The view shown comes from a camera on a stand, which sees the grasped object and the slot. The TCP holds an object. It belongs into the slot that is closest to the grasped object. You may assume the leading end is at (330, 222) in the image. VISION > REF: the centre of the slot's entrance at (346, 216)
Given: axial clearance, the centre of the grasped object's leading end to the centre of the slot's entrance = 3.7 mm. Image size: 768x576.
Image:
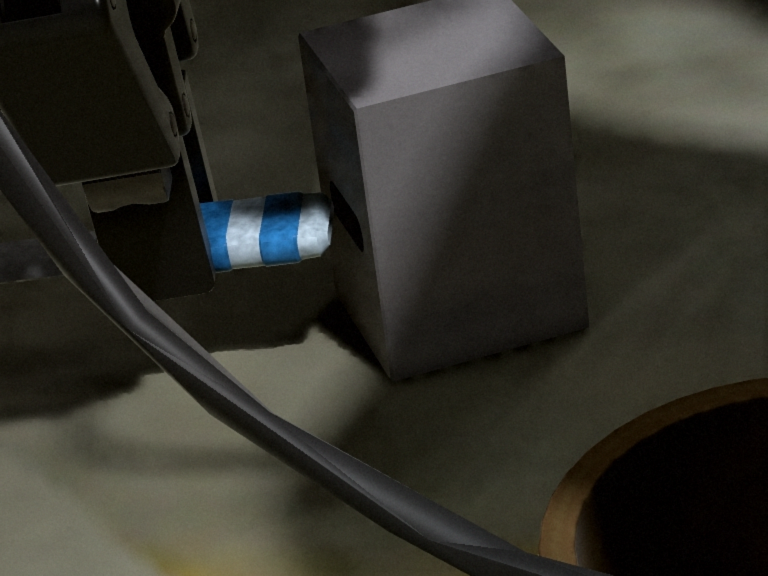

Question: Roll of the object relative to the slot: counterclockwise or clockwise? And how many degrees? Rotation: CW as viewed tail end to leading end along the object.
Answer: 0°
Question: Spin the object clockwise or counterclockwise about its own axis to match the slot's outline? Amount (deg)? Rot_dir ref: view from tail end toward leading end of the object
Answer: 0°
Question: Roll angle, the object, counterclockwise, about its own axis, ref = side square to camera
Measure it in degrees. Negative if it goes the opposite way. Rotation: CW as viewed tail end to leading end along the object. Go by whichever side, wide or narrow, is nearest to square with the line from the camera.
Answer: -29
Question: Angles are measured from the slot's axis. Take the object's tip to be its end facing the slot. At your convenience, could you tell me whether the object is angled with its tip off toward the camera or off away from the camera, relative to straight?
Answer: Toward
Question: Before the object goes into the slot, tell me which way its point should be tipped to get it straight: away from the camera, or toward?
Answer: Away
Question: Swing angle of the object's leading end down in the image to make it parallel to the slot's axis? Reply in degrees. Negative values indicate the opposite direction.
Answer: -8
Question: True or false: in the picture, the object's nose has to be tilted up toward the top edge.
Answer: True
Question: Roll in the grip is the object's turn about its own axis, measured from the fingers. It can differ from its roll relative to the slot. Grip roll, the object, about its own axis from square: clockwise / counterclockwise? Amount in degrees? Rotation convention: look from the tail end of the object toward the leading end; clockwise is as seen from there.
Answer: Counterclockwise, 1°
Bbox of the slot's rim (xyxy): [329, 180, 363, 252]
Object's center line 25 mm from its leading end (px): (217, 236)
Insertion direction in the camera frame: [0.94, -0.25, 0.21]
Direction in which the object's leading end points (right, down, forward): [0.98, -0.12, -0.13]
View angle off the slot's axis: 78°
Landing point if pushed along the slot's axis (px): (347, 218)
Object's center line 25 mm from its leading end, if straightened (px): (220, 251)
